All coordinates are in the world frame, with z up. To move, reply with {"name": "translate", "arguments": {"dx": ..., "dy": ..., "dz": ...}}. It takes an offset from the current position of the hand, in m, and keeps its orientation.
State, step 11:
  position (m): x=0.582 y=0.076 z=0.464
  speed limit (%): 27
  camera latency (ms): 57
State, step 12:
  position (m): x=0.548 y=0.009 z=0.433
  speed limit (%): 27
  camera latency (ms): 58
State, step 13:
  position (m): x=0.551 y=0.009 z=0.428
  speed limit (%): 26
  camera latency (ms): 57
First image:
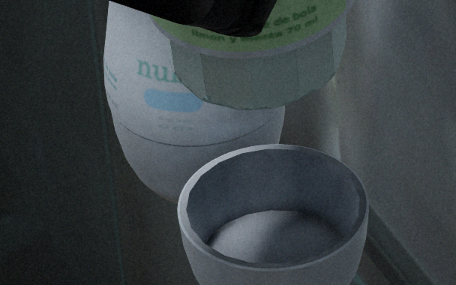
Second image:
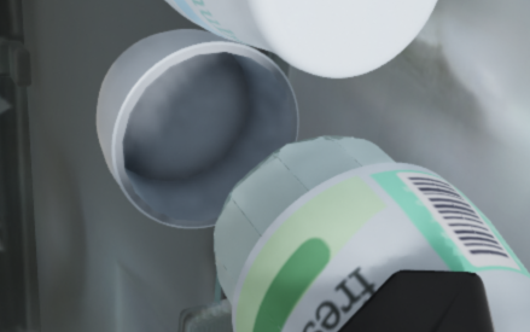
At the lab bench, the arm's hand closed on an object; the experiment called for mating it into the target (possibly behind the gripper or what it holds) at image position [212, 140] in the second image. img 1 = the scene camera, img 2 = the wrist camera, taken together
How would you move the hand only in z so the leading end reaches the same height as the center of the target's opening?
{"name": "translate", "arguments": {"dx": 0.000, "dy": 0.000, "dz": -0.052}}

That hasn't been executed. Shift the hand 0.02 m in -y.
{"name": "translate", "arguments": {"dx": 0.000, "dy": -0.020, "dz": 0.000}}

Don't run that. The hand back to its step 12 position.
{"name": "translate", "arguments": {"dx": -0.003, "dy": 0.000, "dz": 0.005}}
